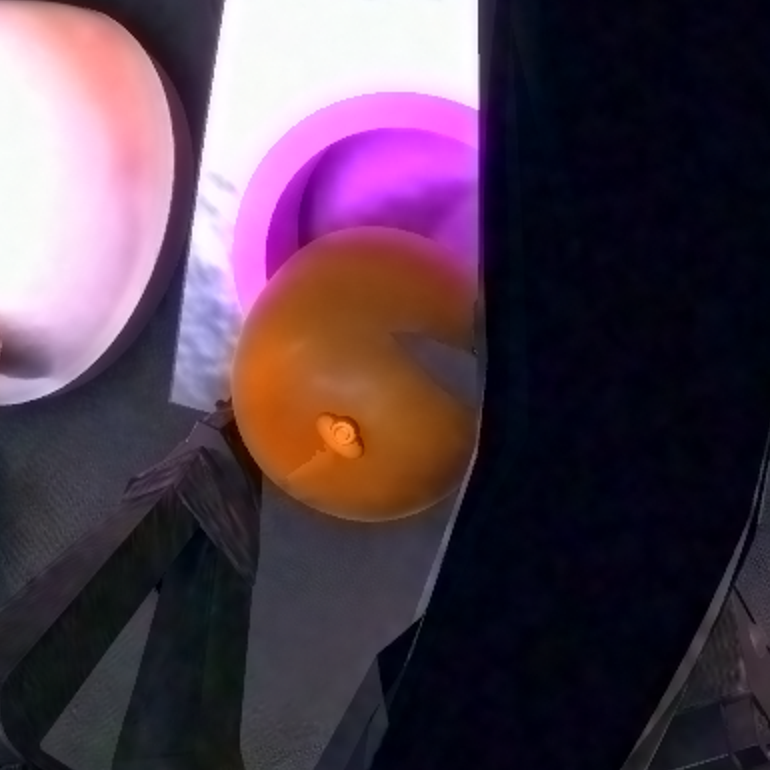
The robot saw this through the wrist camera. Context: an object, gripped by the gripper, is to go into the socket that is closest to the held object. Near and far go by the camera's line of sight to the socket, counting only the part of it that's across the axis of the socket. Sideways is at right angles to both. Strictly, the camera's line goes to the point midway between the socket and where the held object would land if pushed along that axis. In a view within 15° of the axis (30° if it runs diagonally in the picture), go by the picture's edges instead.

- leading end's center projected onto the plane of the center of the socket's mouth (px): (387, 352)
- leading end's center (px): (387, 353)
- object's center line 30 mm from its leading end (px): (345, 429)
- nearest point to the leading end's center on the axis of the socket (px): (407, 273)
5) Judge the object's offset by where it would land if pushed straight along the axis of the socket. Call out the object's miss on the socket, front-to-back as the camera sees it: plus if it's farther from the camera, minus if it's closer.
+14.3 mm
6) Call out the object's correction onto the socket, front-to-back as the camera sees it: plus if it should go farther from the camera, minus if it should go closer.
-14.3 mm
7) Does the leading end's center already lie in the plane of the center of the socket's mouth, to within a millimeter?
yes
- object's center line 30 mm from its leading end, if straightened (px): (344, 428)
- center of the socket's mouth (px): (407, 272)
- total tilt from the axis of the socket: 0.4 degrees
